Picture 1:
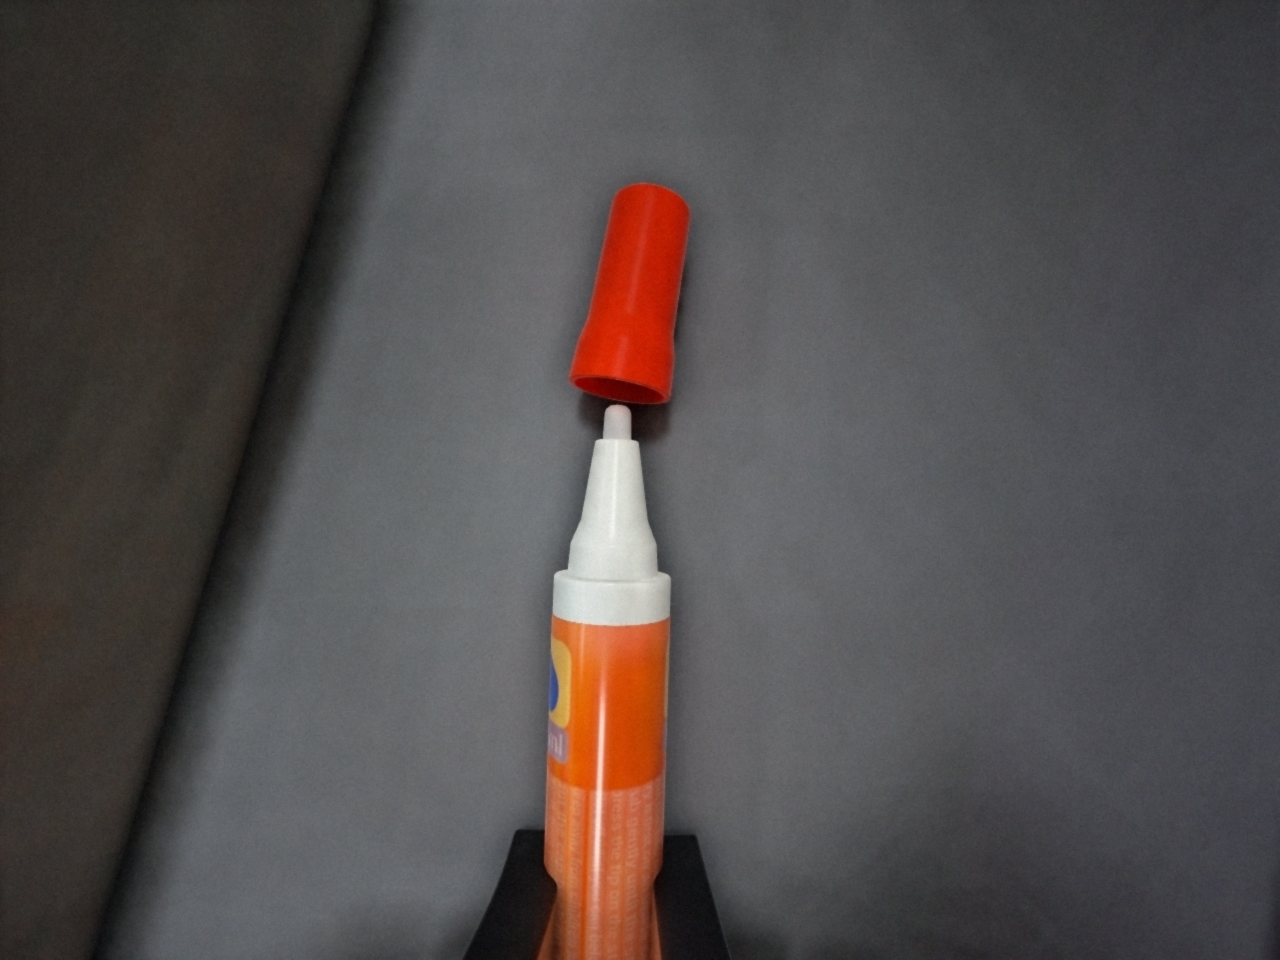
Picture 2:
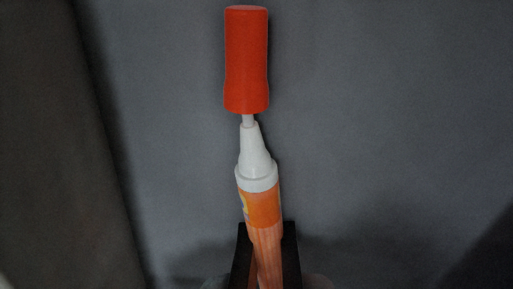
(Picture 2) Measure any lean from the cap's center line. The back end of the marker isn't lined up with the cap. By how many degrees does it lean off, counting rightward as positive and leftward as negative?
+8°
